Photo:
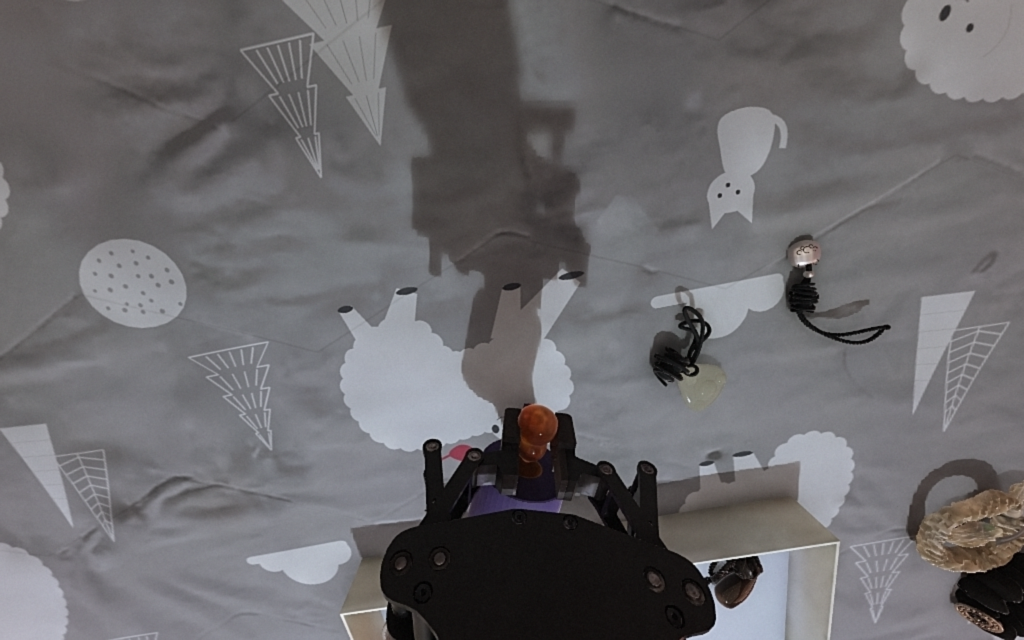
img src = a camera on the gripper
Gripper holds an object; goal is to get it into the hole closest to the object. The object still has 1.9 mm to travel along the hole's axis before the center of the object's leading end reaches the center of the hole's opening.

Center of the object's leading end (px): (526,459)
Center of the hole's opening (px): (524,465)
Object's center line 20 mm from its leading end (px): (534,434)
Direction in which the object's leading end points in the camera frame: [-0.14, 0.82, 0.55]
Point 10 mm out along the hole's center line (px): (529,448)
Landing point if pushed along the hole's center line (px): (526,462)
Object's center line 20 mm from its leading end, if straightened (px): (536,424)

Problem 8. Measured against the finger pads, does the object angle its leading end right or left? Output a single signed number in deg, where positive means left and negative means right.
+3

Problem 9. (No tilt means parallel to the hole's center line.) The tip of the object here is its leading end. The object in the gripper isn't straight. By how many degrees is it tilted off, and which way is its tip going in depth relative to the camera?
20°, tip away from the camera

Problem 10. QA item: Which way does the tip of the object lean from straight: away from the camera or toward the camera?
The tip leans 20° away from the camera.

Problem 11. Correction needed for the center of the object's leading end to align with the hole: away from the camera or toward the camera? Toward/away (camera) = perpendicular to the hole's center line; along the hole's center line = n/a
Toward

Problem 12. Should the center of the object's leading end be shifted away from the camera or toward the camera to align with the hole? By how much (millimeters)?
2.5 mm toward
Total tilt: 20°
